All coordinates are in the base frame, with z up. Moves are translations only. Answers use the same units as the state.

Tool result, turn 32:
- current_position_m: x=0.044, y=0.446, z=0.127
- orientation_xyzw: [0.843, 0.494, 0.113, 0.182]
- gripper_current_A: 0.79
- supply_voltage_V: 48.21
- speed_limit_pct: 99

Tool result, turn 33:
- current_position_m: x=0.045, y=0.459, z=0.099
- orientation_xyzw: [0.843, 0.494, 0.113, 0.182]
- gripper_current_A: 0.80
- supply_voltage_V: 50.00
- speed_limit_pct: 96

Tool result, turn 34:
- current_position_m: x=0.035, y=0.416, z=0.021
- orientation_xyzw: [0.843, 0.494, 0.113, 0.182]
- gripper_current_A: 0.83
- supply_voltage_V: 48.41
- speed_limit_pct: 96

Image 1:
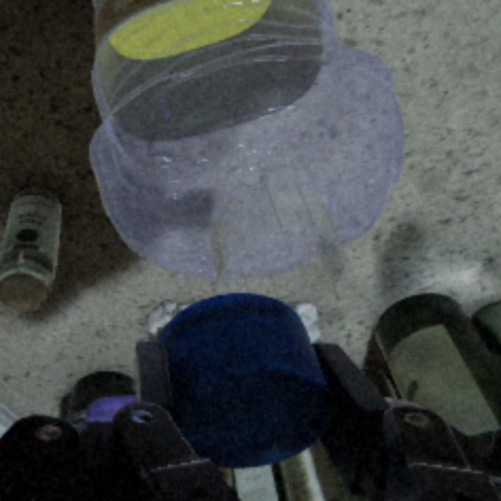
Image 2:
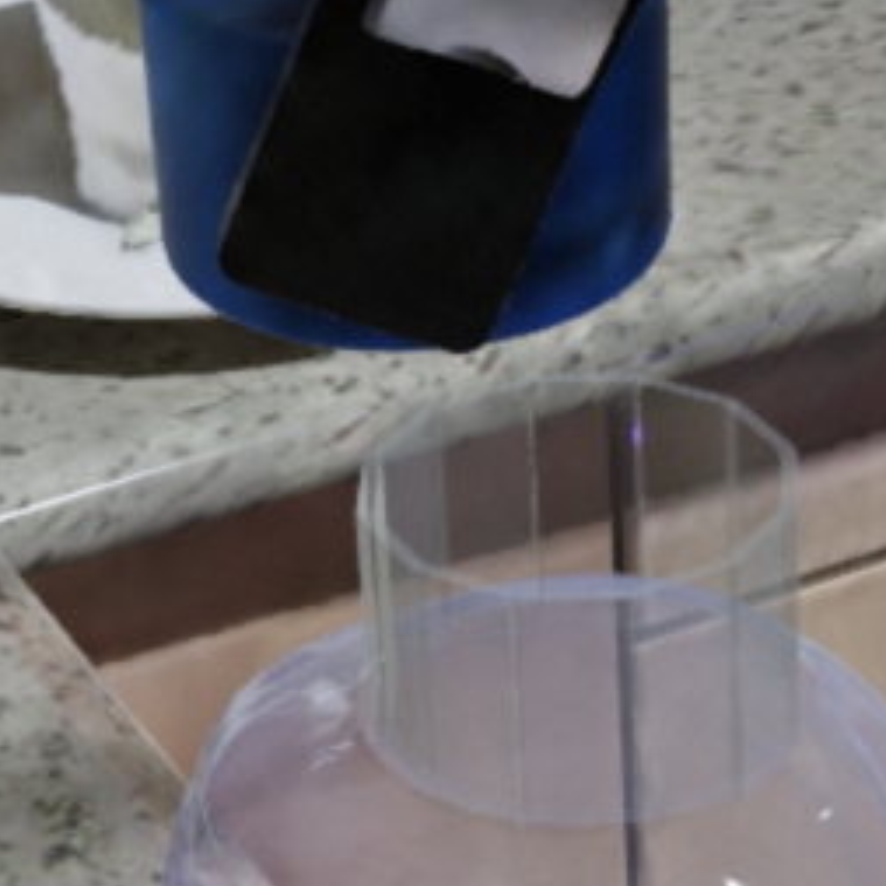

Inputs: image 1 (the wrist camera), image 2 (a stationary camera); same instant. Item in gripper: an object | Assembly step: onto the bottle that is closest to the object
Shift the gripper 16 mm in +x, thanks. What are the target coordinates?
x=0.051, y=0.416, z=0.021

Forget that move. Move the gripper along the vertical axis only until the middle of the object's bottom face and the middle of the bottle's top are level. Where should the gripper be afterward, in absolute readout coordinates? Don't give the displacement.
x=0.035, y=0.416, z=0.006

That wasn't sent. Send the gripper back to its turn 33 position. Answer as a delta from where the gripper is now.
x=0.010, y=0.043, z=0.078
